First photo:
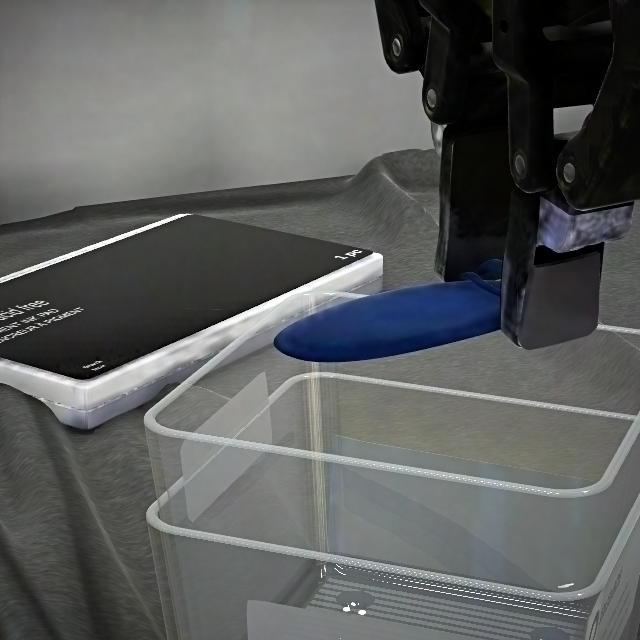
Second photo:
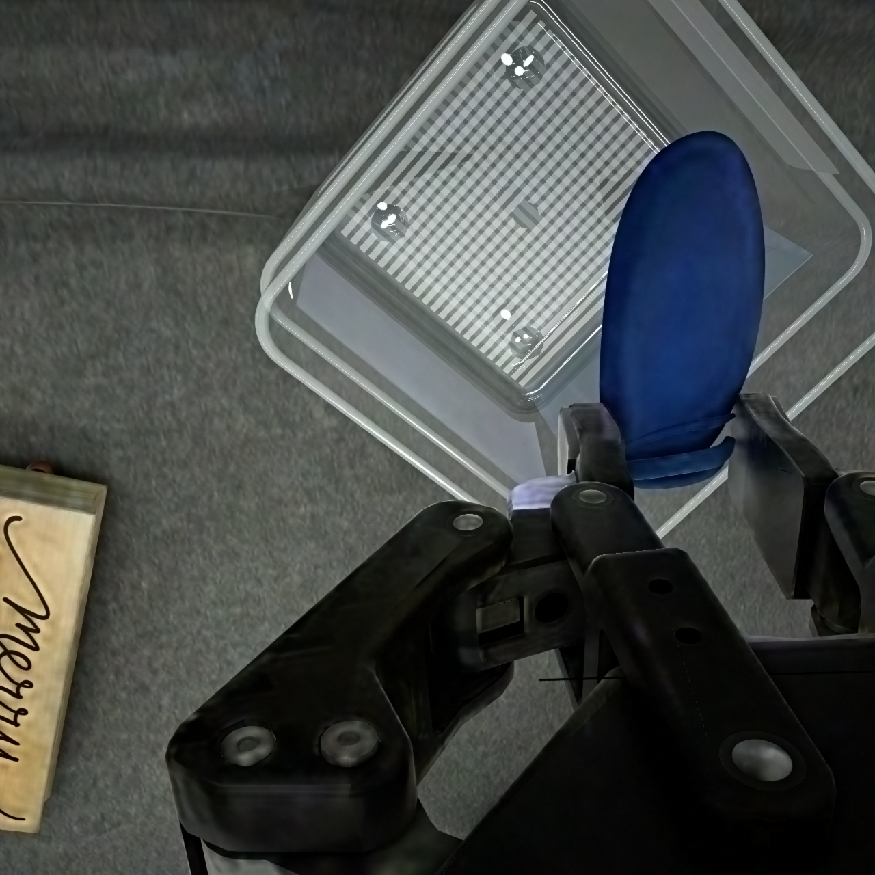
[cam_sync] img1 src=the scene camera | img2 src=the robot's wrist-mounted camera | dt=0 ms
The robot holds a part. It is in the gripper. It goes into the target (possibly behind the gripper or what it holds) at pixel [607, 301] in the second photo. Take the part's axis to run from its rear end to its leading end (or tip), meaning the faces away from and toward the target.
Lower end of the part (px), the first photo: (412, 319)
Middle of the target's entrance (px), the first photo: (427, 377)
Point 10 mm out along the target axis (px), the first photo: (429, 335)
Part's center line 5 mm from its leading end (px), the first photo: (412, 300)
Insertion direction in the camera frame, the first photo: [-0.01, 0.94, 0.33]
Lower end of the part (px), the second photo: (680, 320)
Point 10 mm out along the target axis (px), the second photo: (624, 318)
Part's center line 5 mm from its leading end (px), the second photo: (687, 326)
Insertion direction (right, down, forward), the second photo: [-0.12, -0.44, 0.89]
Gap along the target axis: 10.1 mm
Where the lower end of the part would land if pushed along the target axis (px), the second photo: (661, 303)
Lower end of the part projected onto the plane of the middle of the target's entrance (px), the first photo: (411, 361)

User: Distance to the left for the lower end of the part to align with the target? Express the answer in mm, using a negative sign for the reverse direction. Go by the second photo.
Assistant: 10.7

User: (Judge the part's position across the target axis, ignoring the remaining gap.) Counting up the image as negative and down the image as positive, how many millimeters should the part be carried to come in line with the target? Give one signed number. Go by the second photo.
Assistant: -0.9 mm

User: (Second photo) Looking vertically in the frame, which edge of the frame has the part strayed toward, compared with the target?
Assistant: The bottom edge

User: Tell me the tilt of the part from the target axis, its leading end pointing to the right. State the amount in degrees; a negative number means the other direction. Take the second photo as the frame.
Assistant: 8

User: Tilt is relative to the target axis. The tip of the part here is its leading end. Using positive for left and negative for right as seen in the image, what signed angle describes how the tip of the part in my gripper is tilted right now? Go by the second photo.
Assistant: -8°

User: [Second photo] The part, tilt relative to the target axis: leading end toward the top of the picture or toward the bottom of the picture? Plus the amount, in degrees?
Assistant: 7° down

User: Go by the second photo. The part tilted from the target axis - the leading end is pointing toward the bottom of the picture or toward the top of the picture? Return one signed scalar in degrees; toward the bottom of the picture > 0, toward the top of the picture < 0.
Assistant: 7

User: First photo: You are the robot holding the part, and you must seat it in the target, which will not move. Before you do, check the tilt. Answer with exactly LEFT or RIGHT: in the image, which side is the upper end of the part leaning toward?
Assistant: LEFT

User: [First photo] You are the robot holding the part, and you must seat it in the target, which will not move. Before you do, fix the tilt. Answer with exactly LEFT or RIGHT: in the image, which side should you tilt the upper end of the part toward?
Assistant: RIGHT

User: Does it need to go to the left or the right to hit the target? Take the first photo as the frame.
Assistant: right

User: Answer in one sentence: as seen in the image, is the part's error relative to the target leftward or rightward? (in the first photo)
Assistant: Its error is leftward.
